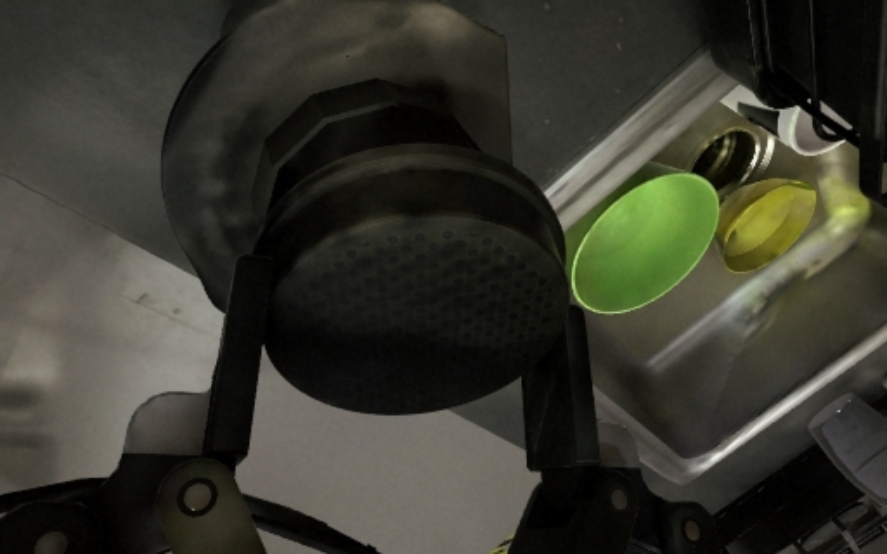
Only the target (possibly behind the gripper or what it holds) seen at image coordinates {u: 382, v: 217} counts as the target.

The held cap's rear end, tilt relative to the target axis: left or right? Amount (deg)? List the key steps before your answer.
Leading end at (411, 276)
10 mm back along its center line: (416, 306)
If it were straight, that would be at (424, 302)
The difference has a component of 9.5 px left
At about 4.38 px/mm, that's 9.5 / 4.38 = 2.2 mm
Its rear end leans asin(2.2 / 10) = 13° that way, so its leading end points right
So: 13 degrees left
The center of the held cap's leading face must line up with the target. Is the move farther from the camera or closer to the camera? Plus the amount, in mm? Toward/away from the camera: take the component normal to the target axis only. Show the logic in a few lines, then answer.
Leading end at (411, 276), target at (382, 217)
Gap along the axis ≈ 21.2 mm
Pushed straight on, it lands at (386, 228)
Its miss has a component of 11.6 px farther from the camera
Scale that way ≈ 3.04 px/mm
Offset = 11.6 / 3.04 = 3.8 mm
So: 3.8 mm closer
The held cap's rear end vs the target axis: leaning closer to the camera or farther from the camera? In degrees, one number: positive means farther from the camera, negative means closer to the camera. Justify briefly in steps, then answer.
If it were straight, the held cap would be seen about 43° from end-on
It's seen about 45° from end-on
Its rear end leans 45 - 43 = 2° farther from the camera, so its leading end points closer to the camera
So: 2
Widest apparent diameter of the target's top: 240 px
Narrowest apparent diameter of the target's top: 198 px
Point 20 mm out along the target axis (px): (406, 261)
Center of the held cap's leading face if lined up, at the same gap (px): (407, 264)
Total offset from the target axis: 3.9 mm
